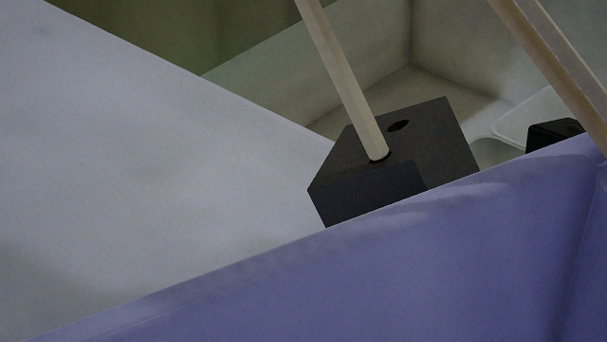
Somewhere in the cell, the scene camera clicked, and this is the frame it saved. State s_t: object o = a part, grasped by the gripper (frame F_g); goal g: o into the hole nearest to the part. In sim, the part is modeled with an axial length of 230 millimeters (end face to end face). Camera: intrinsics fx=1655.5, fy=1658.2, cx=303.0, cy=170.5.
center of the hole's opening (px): (380, 157)
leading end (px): (380, 156)
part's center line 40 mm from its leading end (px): (322, 35)
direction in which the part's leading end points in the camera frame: [0.43, 0.87, 0.26]
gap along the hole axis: 2.3 mm
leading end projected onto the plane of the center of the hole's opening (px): (383, 163)
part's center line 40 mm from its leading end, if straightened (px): (323, 38)
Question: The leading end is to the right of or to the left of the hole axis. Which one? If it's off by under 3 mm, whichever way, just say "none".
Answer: none
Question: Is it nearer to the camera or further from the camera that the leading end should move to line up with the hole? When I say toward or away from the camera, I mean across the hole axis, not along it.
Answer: further
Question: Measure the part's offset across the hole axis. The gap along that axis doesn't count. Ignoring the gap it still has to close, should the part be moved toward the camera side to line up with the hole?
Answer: No
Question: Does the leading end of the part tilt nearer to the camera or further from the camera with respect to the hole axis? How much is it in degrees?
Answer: nearer, 4 degrees
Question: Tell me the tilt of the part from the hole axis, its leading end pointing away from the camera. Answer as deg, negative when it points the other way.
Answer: -4
